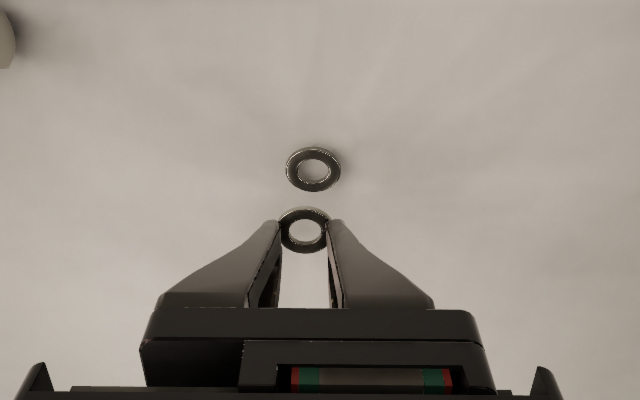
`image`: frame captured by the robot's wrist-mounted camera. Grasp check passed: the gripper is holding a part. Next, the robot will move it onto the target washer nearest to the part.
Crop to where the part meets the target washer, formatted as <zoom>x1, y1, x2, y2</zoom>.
<zoom>240, 140, 390, 290</zoom>
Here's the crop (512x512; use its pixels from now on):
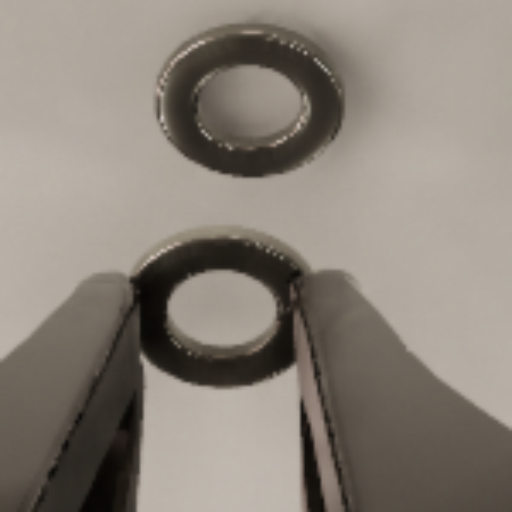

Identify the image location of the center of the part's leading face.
[222, 303]

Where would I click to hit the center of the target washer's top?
[249, 109]

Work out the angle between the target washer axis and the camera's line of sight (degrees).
40

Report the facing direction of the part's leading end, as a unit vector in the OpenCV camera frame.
[0.00, -0.60, 0.80]

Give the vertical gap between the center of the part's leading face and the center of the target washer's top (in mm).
20

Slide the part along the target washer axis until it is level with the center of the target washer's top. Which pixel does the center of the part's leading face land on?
[229, 170]

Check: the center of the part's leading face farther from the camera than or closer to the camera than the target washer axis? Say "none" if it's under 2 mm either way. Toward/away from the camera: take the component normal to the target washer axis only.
Farther

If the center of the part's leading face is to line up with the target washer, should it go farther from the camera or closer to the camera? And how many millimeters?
8 mm closer

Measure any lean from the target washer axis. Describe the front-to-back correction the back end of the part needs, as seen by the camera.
Leaning away from the camera

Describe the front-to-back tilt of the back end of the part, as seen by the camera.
Leaning toward the camera
